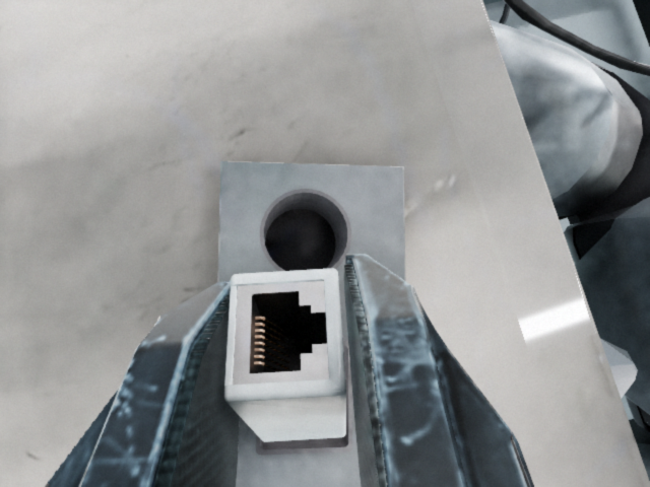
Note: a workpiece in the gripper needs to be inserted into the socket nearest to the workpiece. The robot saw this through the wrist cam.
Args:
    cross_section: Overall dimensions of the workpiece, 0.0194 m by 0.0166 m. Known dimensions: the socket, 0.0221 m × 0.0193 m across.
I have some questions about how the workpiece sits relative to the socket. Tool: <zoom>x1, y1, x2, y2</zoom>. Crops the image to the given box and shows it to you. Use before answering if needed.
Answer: <zoom>180, 217, 450, 487</zoom>
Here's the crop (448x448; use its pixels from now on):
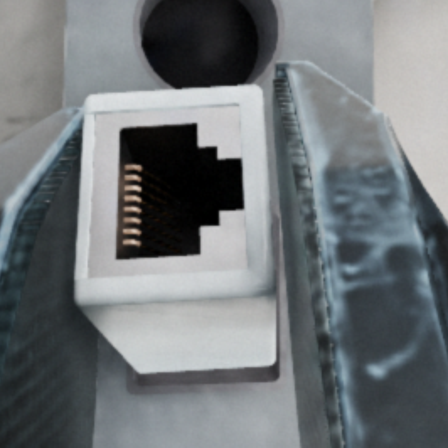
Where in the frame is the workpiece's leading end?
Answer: (203, 287)
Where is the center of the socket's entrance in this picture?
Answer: (208, 297)
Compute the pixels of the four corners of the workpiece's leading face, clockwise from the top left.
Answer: (138, 215), (265, 208), (276, 366), (135, 374)
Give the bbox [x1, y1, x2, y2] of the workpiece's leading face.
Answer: [135, 208, 276, 374]
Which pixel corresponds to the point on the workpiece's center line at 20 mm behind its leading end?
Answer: (189, 238)
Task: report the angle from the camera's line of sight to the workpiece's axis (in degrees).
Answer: 15
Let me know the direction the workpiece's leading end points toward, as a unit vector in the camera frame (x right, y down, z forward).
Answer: [0.04, 0.52, 0.86]
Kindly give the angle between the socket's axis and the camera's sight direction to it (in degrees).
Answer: 12
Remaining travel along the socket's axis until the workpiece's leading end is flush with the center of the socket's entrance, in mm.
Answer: Hard to tell when looking along the axis: probably 0 to 10 mm. A side view would settle it.
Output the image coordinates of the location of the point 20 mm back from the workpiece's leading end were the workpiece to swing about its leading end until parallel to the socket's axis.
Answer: (216, 327)
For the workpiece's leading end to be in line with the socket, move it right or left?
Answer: Right
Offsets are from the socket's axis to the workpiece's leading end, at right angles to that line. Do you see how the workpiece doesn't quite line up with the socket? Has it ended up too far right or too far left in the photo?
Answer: It's ended up too far left.
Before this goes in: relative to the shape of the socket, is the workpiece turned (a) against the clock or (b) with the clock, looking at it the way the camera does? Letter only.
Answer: a
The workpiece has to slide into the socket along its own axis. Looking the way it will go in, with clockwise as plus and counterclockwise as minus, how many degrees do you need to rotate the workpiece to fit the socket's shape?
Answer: +2°
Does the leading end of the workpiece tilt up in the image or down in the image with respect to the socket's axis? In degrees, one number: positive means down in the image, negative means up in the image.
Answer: +25
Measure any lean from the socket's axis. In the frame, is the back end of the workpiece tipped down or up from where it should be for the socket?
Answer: up
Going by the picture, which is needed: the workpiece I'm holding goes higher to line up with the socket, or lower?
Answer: lower
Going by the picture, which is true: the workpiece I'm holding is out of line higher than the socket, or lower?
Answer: higher
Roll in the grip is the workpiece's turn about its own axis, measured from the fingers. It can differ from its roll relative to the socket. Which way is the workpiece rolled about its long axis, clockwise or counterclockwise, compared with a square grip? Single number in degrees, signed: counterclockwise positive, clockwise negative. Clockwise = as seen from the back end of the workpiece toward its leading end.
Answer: 0
